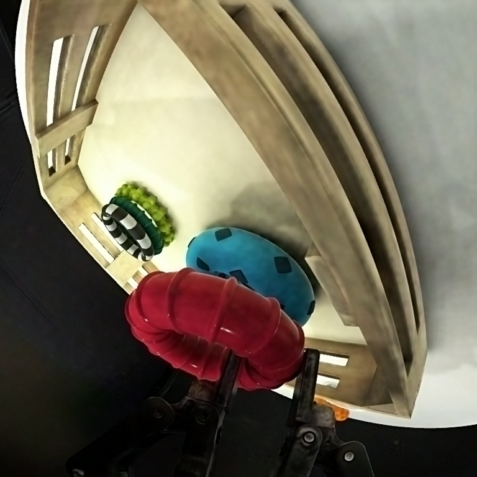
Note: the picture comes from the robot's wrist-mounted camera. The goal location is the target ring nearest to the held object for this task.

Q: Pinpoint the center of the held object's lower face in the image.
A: (220, 319)
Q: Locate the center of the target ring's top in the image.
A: (235, 303)
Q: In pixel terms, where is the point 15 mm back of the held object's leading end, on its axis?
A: (211, 342)
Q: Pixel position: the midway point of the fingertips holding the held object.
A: (276, 349)
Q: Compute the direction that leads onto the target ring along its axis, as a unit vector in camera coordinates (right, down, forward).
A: [0.52, -0.67, 0.54]
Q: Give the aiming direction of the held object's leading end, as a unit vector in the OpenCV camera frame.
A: [0.28, -0.63, 0.72]
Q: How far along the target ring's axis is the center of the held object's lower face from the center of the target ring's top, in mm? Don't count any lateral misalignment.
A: 21.5 mm
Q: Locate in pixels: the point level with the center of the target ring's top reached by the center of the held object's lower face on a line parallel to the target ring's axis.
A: (240, 289)
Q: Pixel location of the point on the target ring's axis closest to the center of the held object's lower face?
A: (218, 328)
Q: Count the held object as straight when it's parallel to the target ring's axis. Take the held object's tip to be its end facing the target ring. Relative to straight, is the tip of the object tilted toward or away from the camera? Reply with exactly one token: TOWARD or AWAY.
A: AWAY
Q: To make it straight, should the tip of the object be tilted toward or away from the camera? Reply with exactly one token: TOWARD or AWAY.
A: TOWARD
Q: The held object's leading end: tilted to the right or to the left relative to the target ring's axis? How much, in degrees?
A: 12 degrees left
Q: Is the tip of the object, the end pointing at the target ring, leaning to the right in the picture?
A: No
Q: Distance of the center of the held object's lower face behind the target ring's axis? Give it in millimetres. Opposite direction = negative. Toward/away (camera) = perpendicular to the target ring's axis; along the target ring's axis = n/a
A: -23.9
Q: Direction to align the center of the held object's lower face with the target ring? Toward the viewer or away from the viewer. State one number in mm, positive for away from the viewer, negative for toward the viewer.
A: +23.9
